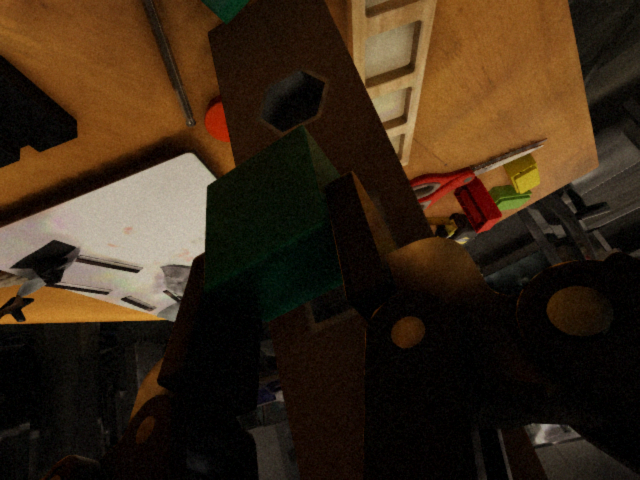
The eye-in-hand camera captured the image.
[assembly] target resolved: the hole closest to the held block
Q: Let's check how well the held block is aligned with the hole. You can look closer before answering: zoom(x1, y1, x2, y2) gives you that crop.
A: zoom(180, 140, 500, 460)
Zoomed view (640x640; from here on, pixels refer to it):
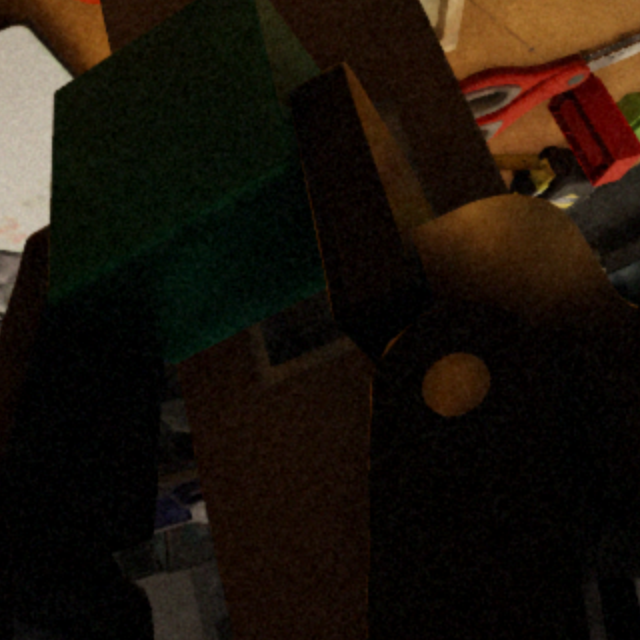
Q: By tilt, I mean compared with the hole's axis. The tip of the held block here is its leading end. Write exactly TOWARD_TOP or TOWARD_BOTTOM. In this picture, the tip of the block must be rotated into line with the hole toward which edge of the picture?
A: TOWARD_TOP
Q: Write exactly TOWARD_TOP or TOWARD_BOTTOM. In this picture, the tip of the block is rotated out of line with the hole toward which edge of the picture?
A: TOWARD_BOTTOM
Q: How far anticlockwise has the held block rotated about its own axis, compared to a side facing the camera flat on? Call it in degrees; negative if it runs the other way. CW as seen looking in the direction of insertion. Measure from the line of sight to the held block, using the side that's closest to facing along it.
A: -31
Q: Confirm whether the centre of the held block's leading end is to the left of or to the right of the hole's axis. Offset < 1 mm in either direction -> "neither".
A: left
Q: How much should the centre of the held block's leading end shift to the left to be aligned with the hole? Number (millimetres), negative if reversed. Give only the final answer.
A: -2.9
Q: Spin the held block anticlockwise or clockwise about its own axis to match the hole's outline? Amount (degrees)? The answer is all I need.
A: 0°
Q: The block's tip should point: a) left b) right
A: a
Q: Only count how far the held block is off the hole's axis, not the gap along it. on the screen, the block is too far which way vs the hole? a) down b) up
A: a
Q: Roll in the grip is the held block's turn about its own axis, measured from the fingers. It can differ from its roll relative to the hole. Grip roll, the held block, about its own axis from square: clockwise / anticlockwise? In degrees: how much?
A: clockwise, 1°
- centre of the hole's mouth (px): [328, 237]
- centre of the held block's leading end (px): [255, 215]
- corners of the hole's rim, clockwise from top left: [222, 186], [382, 116], [455, 298], [270, 366]
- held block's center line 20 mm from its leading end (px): [168, 142]
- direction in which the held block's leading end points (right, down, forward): [0.49, 0.45, 0.75]
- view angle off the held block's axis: 43°
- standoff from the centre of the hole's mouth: 25.7 mm
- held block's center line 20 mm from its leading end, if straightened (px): [188, 162]
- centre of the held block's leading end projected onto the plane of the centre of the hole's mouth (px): [312, 259]
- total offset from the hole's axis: 4.7 mm
